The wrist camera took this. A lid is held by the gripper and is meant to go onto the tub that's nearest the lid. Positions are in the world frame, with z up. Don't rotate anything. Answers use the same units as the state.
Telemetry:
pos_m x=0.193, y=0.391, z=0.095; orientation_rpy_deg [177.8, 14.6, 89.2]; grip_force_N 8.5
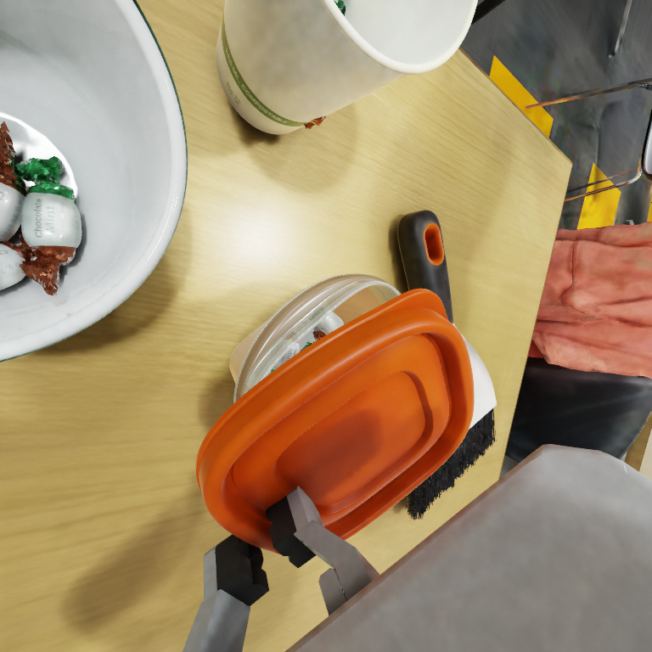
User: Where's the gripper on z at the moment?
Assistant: 0.095

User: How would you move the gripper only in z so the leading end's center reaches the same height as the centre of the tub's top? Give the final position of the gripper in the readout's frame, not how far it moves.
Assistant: x=0.193, y=0.391, z=0.070
